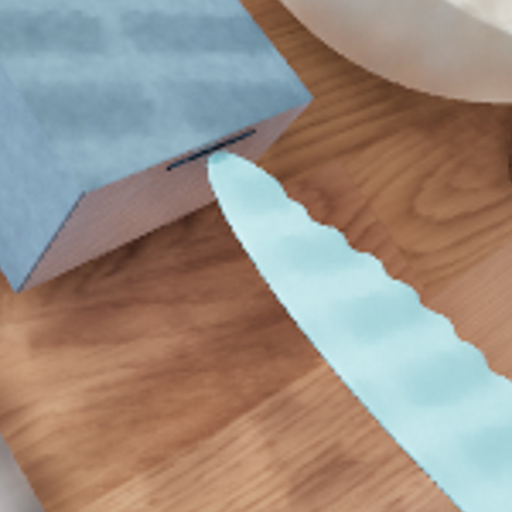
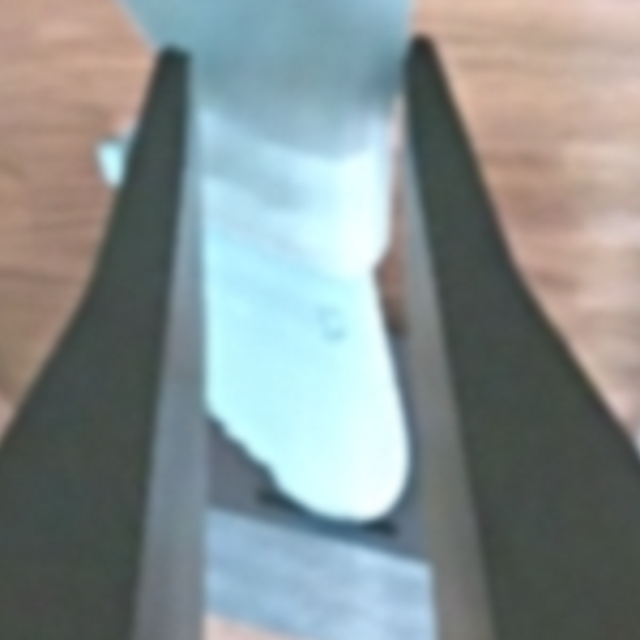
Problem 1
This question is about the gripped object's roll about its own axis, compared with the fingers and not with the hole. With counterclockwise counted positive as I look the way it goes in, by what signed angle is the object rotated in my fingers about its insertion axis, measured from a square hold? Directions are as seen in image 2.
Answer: -22.7°
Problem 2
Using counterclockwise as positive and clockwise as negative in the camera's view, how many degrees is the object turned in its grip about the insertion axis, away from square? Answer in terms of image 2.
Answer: -22.7°
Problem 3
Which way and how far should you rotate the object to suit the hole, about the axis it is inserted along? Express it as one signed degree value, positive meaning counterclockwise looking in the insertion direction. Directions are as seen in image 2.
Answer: +4.2°
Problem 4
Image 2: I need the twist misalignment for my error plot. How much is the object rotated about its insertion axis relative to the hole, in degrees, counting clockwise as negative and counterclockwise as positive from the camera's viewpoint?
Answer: -4.2°
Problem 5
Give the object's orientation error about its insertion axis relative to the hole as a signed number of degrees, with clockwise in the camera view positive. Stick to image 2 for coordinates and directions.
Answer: 4.2°
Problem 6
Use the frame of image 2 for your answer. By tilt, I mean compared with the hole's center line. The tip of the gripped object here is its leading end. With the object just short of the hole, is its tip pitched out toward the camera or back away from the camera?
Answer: Back away from the camera
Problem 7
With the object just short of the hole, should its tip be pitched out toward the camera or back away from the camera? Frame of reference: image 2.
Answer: Out toward the camera
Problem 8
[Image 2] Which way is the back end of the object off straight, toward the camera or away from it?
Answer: Toward the camera, by 14.6°.
